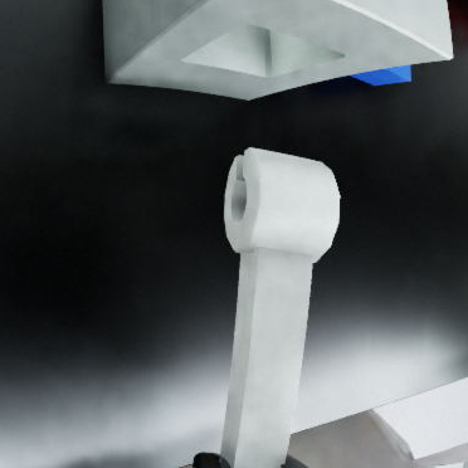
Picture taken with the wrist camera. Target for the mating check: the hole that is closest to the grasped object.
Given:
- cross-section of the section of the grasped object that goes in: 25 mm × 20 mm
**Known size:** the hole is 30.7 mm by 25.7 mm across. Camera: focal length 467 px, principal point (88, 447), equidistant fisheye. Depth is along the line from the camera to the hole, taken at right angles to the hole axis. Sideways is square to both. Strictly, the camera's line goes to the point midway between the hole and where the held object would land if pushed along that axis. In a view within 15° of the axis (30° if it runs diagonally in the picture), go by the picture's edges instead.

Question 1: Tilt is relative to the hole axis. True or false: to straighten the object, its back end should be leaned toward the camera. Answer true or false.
false
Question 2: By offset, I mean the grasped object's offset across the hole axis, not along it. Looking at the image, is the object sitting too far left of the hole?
No
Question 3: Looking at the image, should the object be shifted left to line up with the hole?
Yes
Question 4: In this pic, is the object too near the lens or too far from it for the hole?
Too far
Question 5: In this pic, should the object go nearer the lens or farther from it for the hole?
Nearer
